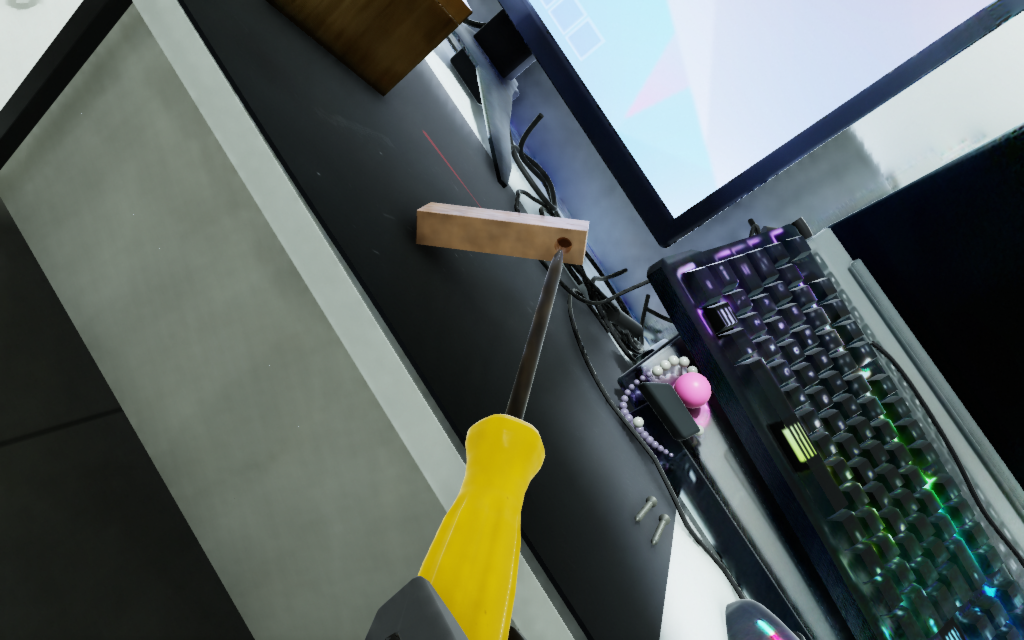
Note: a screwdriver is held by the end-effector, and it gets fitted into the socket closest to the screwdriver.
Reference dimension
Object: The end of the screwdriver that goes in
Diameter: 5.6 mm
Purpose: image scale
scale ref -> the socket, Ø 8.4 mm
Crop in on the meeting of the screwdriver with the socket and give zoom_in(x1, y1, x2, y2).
zoom_in(520, 210, 620, 310)
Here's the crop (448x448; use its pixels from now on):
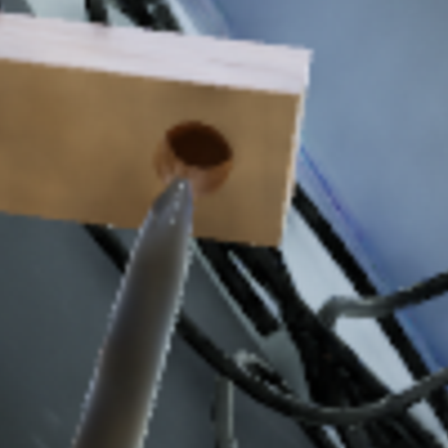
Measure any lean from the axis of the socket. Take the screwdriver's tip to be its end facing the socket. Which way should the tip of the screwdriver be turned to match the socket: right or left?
Left
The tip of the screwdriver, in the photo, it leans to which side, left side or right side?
right
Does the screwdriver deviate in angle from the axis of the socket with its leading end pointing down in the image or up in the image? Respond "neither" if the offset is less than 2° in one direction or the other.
up
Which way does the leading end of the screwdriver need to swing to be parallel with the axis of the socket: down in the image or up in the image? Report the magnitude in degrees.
18° down
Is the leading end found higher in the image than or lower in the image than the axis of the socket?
higher
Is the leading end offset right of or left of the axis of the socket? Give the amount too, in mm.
0.1 mm left
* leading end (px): [181, 181]
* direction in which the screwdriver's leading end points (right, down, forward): [0.21, -0.62, 0.76]
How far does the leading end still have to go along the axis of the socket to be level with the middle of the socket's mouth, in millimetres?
Hard to tell from nearly end-on: probably 0 to 25 mm. A look from the side would settle it.
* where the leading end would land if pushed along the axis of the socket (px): [192, 153]
